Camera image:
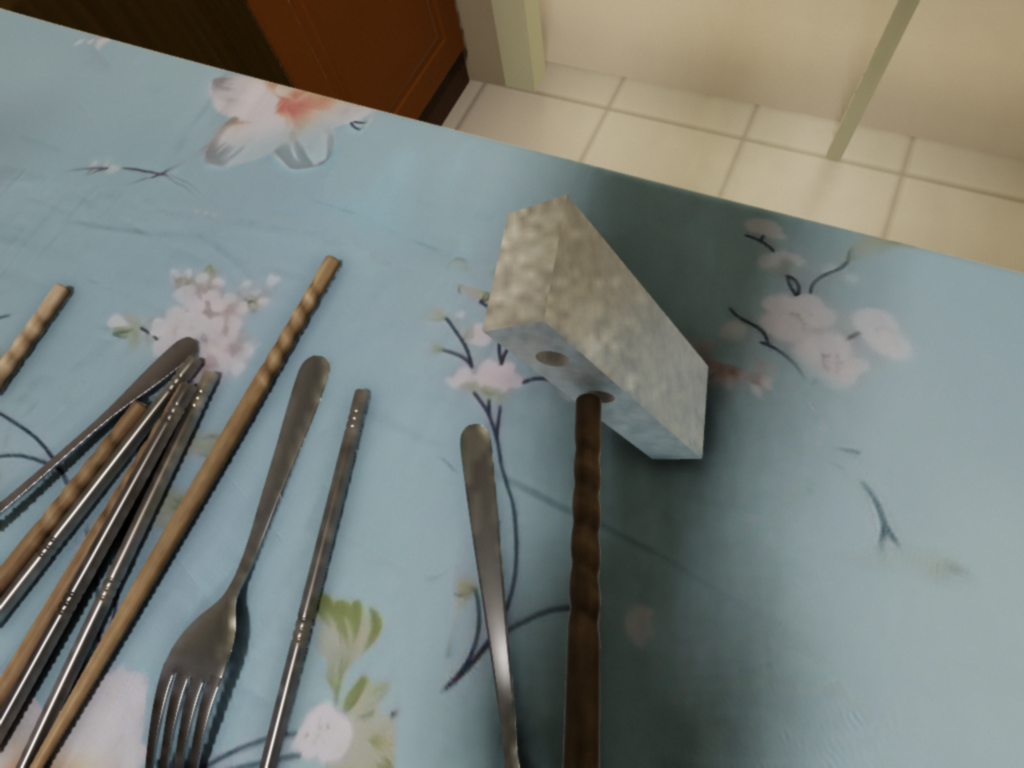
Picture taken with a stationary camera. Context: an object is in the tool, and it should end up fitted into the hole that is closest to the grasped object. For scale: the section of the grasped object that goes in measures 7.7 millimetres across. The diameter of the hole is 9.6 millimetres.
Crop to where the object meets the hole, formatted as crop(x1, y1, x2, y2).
crop(520, 350, 660, 490)
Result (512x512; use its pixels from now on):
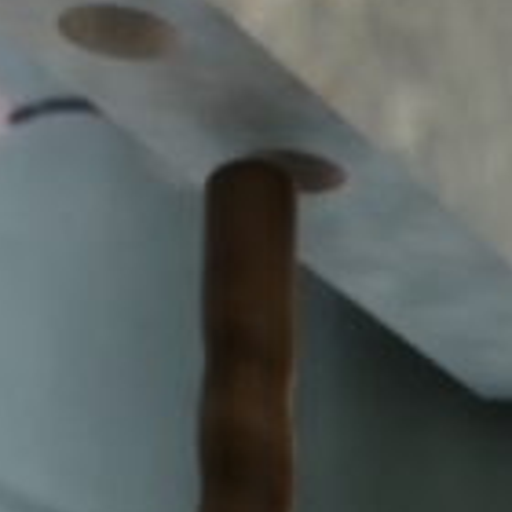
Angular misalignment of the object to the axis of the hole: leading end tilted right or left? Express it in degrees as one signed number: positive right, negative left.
-6
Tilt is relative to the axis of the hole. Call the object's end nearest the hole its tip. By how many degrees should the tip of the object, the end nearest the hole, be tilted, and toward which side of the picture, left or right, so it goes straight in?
6° to the right
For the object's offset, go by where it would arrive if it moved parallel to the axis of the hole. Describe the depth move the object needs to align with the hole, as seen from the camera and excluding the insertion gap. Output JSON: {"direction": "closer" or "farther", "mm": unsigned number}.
{"direction": "farther", "mm": 6.1}
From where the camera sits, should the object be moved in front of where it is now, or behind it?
behind
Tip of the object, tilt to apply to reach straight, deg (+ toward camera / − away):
12°
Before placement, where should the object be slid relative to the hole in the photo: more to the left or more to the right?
It should be slid more to the right.
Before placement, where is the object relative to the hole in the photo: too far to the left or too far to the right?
It's too far to the left.
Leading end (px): (250, 179)
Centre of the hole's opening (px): (290, 171)
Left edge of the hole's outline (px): (234, 163)
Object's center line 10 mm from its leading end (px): (248, 284)
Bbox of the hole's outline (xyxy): [234, 149, 347, 193]
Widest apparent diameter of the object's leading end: 95 px
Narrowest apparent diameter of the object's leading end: 52 px
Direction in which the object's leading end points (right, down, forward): [0.09, -0.82, 0.56]
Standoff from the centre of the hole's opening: 3.6 mm
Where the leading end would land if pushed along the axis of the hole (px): (256, 139)
